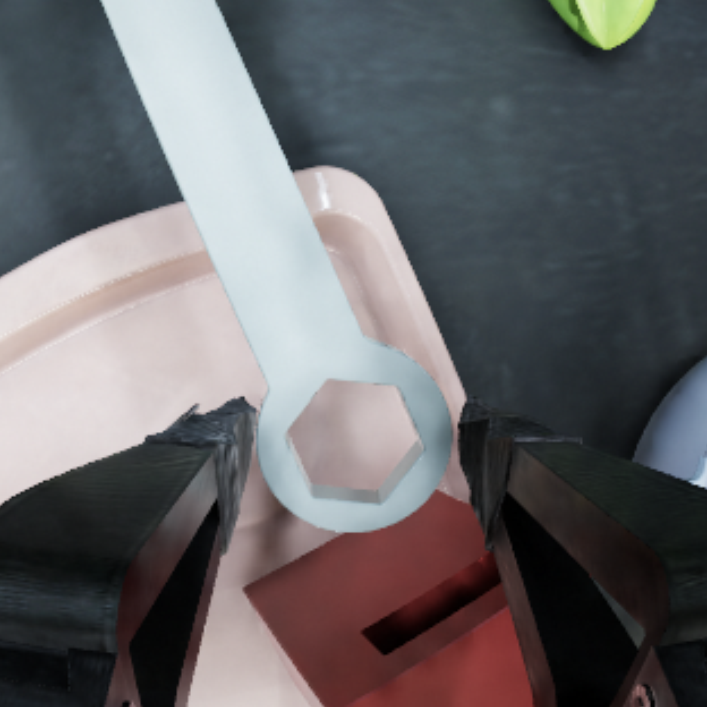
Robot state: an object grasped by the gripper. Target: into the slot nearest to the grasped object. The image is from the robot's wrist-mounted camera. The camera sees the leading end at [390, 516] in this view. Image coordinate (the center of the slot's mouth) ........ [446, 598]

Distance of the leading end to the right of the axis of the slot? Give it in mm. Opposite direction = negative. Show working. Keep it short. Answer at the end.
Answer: Leading end at [390, 516], slot at [446, 598]
Gap along the axis ≈ 23.2 mm
Pushed straight in, it lands at [429, 605]
Its miss has a component of 18.1 px to the left
Scale that way ≈ 4.74 px/mm
Offset = 18.1 / 4.74 = 3.8 mm
=> -3.8

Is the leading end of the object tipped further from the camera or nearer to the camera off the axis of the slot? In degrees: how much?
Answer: 3 degrees nearer

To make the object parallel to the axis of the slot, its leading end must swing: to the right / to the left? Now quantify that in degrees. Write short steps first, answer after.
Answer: Leading end at [390, 516]
50 mm back along its center line: [287, 289]
If it were straight, that would be at [292, 288]
The difference has a component of 5.3 px to the left
At about 5.31 px/mm, that's 5.3 / 5.31 = 1.0 mm
Its rear end leans asin(1.0 / 50) = 1° that way, so its leading end points to the right
=> 1 degree left

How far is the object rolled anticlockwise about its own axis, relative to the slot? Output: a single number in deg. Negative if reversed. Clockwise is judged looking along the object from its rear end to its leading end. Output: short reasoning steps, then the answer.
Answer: Across its leading end, its midline runs from [357, 531] to [424, 501]
Matched to the slot, that would run from [359, 534] to [421, 499]
So it's rolled about 17° clockwise
=> -17
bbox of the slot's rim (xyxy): [359, 545, 532, 656]
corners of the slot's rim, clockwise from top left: [359, 631], [499, 545], [532, 561], [384, 656]
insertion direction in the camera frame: [0.38, 0.92, 0.09]
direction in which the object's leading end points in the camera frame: [0.41, 0.91, 0.03]
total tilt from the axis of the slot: 4 degrees
